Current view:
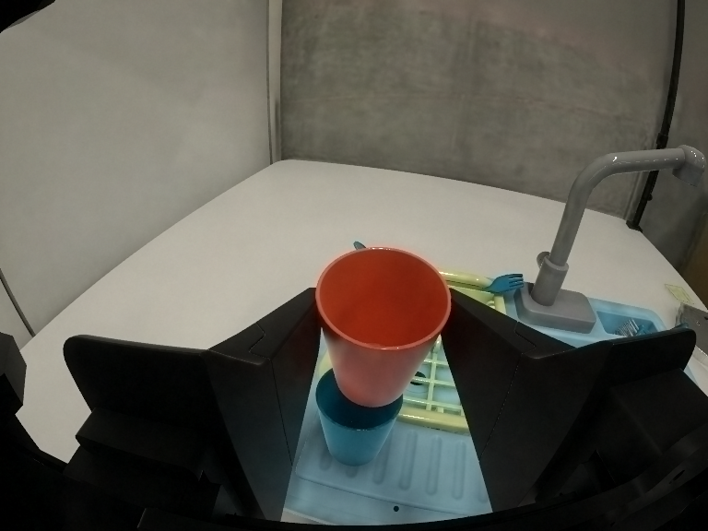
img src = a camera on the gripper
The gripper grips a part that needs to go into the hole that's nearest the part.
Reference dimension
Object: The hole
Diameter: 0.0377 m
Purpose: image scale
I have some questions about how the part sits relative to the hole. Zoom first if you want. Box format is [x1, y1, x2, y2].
[220, 220, 470, 470]
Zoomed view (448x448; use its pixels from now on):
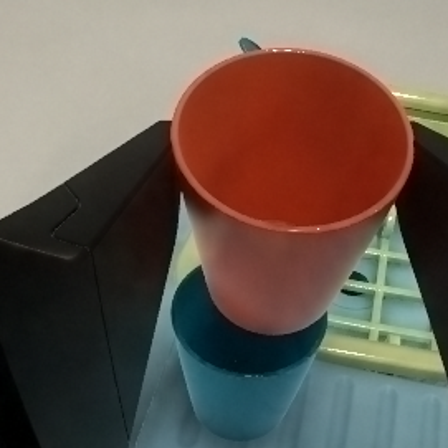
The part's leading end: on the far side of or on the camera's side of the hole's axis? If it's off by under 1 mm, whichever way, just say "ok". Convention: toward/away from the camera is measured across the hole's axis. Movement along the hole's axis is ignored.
camera's side
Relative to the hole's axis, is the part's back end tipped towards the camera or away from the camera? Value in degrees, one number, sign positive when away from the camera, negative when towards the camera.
-11
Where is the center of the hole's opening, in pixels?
(249, 310)
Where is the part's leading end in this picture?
(272, 276)
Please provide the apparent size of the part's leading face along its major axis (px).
131
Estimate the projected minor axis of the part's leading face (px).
113
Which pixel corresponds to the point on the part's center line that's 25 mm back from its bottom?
(281, 219)
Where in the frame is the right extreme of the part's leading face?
(337, 282)
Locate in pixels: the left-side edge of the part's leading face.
(207, 268)
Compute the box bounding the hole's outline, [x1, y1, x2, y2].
[175, 255, 322, 373]
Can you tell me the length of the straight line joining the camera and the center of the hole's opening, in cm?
15.8 cm
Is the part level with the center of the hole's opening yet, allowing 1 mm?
no
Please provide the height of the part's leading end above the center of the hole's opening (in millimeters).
18
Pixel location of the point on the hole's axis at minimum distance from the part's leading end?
(254, 268)
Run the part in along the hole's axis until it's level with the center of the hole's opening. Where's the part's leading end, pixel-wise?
(266, 318)
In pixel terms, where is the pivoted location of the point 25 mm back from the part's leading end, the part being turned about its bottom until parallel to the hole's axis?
(282, 201)
